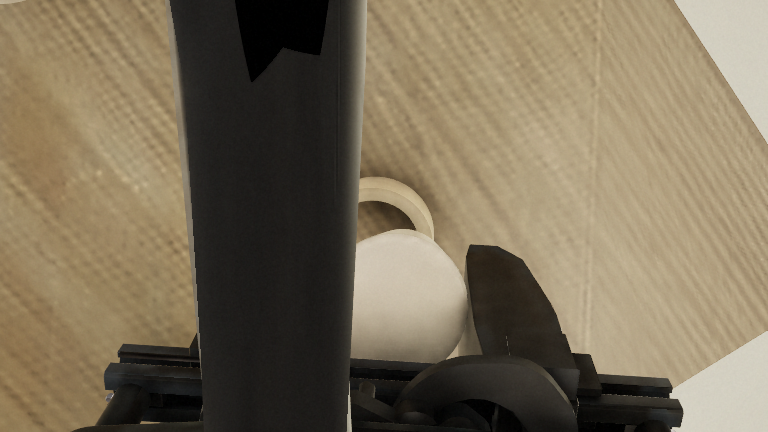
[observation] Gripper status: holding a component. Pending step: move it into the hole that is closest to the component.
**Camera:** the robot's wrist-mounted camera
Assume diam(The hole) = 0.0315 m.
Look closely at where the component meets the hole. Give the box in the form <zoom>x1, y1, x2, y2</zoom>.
<zoom>230, 2, 660, 432</zoom>
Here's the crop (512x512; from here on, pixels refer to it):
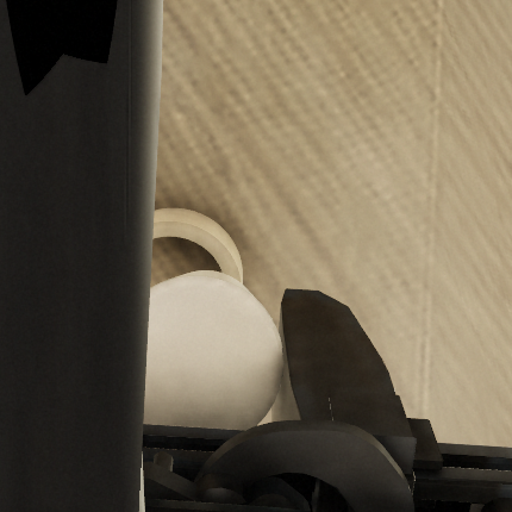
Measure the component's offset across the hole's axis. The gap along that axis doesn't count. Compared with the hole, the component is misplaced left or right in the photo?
Right
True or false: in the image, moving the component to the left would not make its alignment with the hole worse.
True
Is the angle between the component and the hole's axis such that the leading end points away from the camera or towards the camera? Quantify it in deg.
17° away
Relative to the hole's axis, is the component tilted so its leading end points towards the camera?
No
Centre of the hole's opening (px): (170, 290)
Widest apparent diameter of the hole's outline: 113 px
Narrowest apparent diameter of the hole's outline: 105 px
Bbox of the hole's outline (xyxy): [114, 236, 226, 342]
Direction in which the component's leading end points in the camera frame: [0.06, 0.00, 1.00]
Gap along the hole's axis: 2.1 cm
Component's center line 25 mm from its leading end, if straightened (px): (201, 363)
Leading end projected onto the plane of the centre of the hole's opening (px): (208, 299)
